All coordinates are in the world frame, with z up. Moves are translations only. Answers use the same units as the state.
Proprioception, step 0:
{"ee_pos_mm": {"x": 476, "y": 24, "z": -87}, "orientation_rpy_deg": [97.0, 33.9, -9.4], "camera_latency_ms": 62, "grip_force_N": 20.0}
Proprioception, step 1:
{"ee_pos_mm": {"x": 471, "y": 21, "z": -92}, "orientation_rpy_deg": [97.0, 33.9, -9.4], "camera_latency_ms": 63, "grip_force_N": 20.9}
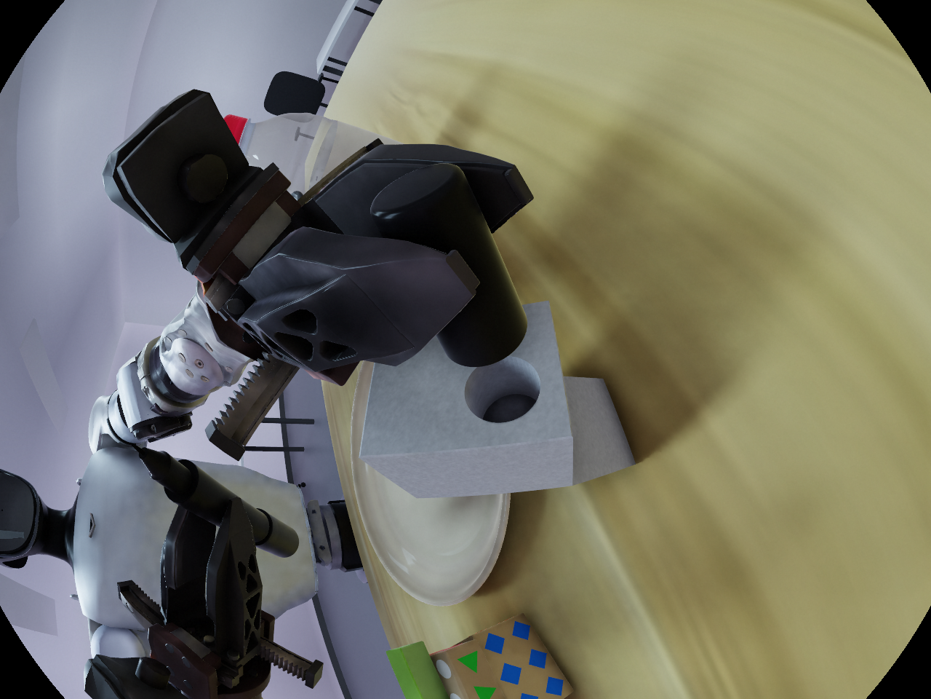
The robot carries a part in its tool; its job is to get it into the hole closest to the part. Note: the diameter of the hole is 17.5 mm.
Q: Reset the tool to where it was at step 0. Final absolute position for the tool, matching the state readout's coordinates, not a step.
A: {"x": 476, "y": 24, "z": -87}
